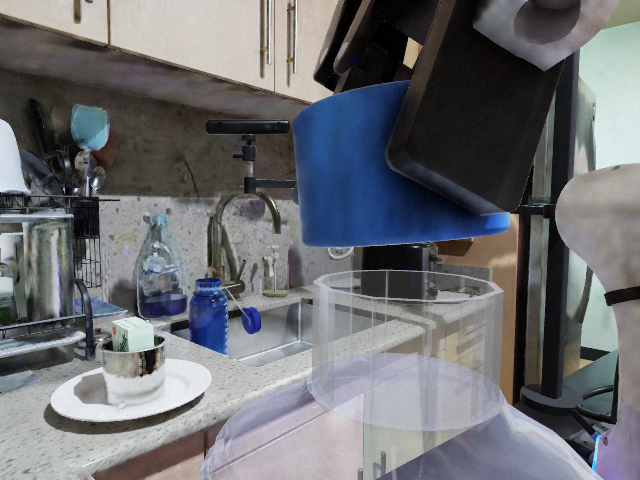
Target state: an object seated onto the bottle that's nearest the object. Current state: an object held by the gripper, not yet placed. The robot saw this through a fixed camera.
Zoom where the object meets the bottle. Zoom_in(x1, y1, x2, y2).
zoom_in(240, 30, 590, 380)
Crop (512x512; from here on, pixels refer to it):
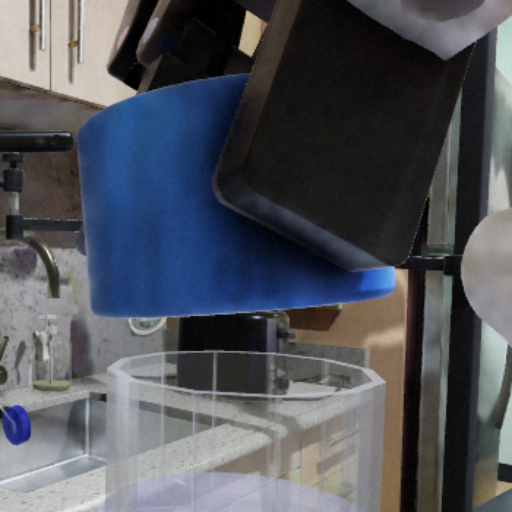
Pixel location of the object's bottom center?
(237, 306)
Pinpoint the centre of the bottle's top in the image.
(239, 369)
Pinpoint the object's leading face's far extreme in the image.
(238, 300)
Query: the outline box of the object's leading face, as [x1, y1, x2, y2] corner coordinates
[93, 294, 396, 322]
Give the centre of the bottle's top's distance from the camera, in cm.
8.7 cm
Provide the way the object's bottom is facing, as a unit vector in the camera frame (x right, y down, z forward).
[0.09, 1.00, 0.04]
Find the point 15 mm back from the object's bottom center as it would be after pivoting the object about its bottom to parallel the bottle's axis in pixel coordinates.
(240, 201)
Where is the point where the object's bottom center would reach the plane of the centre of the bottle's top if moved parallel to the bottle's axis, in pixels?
(236, 362)
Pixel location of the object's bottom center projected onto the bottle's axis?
(241, 309)
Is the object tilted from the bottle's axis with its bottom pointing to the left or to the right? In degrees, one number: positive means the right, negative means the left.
6
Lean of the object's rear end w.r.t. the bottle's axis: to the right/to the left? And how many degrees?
left, 6°
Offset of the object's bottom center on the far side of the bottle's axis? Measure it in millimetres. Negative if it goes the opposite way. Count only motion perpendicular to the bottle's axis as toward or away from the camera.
5
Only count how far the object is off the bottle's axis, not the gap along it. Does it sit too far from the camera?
Yes.
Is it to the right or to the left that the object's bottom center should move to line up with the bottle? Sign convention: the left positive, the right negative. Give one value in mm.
0
